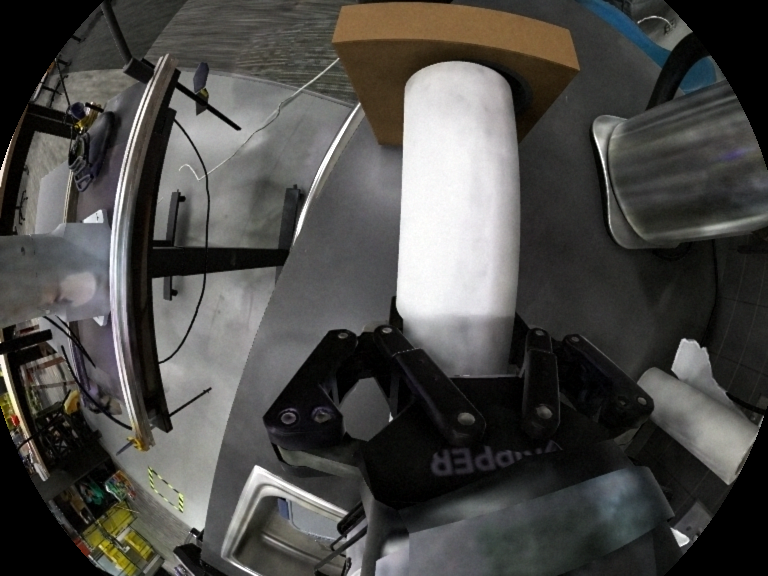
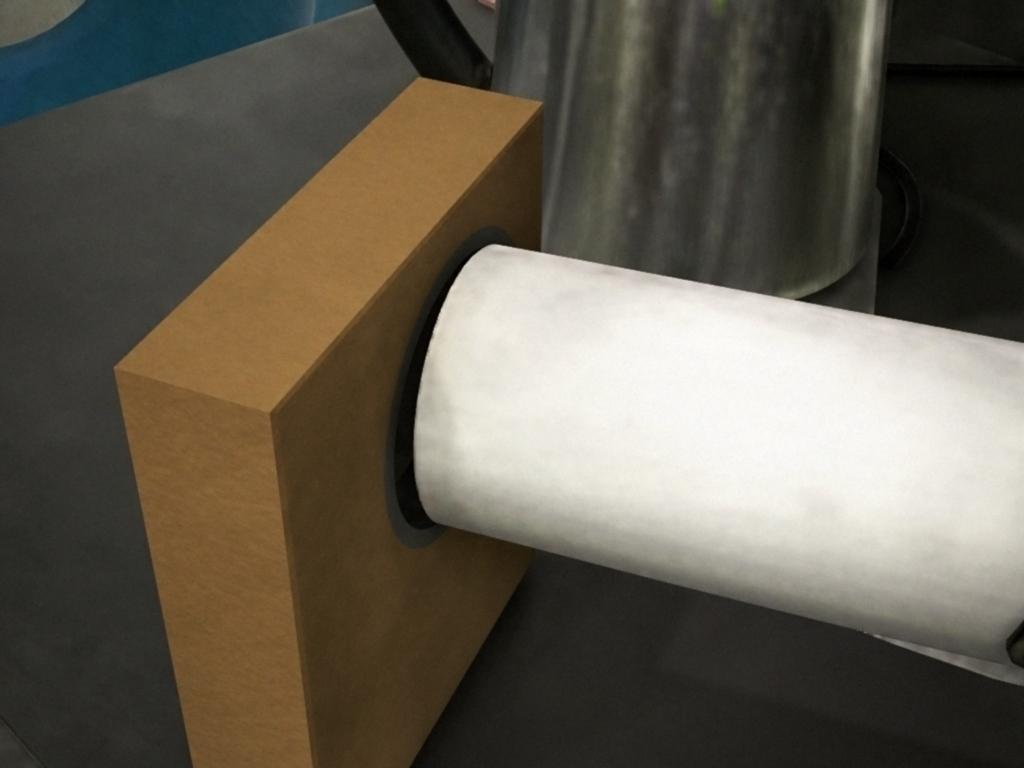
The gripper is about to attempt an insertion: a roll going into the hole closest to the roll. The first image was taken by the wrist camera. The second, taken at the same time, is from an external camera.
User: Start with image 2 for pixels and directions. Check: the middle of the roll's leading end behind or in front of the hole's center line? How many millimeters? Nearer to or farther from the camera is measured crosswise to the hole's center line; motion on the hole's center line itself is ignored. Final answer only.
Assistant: 15.8 mm in front

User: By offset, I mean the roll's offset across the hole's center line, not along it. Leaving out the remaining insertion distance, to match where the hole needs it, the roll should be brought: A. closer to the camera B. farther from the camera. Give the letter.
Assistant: B
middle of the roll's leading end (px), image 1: (457, 93)
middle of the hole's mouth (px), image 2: (459, 389)
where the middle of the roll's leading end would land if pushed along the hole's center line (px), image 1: (458, 84)
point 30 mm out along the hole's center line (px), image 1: (472, 134)
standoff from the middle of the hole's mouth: 7.4 mm
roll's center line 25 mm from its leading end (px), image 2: (571, 406)
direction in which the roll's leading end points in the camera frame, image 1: [0.04, -0.99, -0.09]
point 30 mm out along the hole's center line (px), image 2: (575, 420)
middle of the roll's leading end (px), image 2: (467, 384)

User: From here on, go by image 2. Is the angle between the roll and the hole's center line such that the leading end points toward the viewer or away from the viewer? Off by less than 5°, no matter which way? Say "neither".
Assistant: neither
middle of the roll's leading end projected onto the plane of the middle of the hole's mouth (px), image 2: (438, 376)
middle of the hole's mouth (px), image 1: (472, 96)
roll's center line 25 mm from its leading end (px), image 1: (459, 127)

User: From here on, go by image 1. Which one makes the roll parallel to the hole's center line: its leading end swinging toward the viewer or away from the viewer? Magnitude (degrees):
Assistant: 1° toward

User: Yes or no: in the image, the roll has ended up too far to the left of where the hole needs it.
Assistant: Yes

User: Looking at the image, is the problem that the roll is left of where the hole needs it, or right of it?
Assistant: It's left of it.
